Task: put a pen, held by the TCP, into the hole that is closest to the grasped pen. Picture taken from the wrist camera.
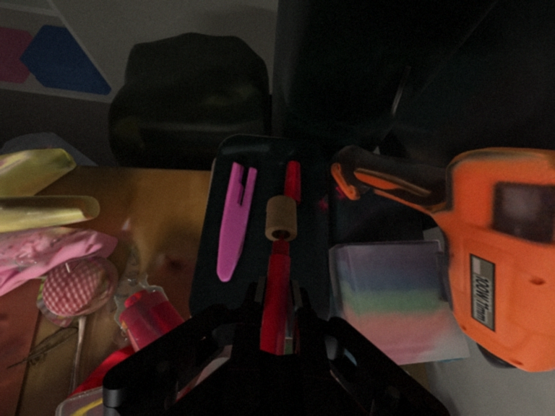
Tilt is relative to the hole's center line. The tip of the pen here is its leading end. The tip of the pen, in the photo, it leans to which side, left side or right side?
right
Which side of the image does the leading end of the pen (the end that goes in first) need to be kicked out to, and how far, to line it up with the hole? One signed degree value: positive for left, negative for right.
3°
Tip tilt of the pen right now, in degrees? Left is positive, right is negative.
-3°
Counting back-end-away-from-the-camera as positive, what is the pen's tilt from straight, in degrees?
5 degrees
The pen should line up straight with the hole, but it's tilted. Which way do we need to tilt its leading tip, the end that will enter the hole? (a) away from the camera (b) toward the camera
a
